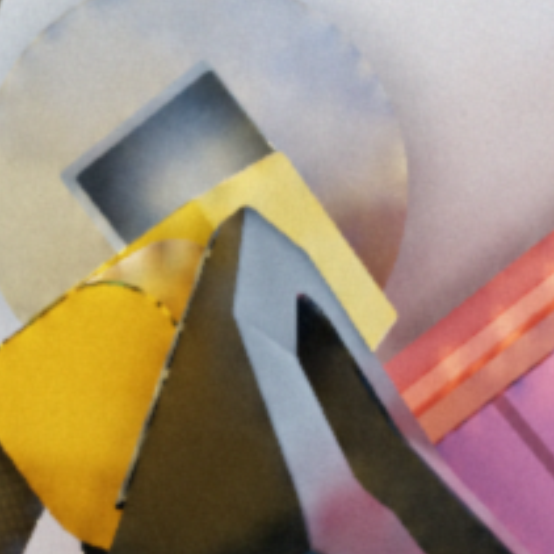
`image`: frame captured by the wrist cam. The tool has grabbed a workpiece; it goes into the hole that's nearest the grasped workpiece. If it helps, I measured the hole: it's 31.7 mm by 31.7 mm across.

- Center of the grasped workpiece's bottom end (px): [261, 286]
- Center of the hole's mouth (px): [188, 191]
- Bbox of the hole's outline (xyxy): [56, 57, 321, 323]
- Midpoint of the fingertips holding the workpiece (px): [170, 310]
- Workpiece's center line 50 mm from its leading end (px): [135, 396]
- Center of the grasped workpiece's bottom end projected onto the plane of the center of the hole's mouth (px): [264, 280]

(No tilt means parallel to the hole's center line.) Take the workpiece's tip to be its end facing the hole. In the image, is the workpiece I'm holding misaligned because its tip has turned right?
Yes

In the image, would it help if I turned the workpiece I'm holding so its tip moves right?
No

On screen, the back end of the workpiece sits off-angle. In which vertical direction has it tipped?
Down

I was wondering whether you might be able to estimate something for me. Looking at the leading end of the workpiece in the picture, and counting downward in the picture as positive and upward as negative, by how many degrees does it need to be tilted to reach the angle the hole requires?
+12°

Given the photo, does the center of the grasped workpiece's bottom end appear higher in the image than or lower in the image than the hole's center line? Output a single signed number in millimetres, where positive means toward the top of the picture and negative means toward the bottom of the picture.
-15

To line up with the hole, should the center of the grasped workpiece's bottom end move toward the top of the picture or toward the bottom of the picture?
Up

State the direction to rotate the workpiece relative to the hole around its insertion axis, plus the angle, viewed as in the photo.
counterclockwise, 3°

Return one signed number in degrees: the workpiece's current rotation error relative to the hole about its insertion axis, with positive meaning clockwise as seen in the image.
3
